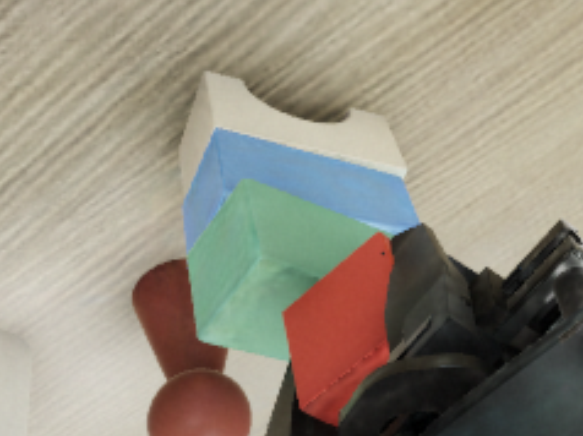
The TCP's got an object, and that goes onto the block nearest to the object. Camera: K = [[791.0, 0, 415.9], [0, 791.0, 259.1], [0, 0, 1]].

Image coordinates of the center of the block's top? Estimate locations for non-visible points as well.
(331, 331)
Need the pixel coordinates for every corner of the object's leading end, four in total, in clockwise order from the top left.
(280, 312), (374, 225), (460, 290), (372, 366)
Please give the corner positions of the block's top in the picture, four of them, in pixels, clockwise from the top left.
(260, 256), (454, 321), (387, 389), (194, 342)
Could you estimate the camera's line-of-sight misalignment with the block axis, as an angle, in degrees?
50°
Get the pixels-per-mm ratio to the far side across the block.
2.6
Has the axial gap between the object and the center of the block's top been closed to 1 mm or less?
no
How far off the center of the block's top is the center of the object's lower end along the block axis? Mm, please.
5.2 mm
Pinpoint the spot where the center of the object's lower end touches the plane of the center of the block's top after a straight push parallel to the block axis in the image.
(367, 284)
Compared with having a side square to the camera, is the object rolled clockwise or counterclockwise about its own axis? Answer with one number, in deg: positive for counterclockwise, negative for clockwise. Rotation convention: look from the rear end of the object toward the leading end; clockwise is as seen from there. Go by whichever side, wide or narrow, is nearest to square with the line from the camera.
30
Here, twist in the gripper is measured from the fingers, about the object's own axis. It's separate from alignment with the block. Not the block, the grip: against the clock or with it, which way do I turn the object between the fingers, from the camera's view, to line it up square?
against
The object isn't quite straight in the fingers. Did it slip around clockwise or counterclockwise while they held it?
It slipped around clockwise, 9 degrees.
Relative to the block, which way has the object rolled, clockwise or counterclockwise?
clockwise
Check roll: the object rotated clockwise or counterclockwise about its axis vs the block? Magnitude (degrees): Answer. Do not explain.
clockwise, 11°
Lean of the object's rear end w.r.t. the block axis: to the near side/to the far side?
near side
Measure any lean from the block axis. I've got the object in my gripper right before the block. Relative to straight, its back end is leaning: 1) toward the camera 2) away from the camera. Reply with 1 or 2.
1
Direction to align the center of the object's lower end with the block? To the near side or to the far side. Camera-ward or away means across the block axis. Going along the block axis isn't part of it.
far side
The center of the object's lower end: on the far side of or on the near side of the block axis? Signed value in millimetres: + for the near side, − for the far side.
12.3
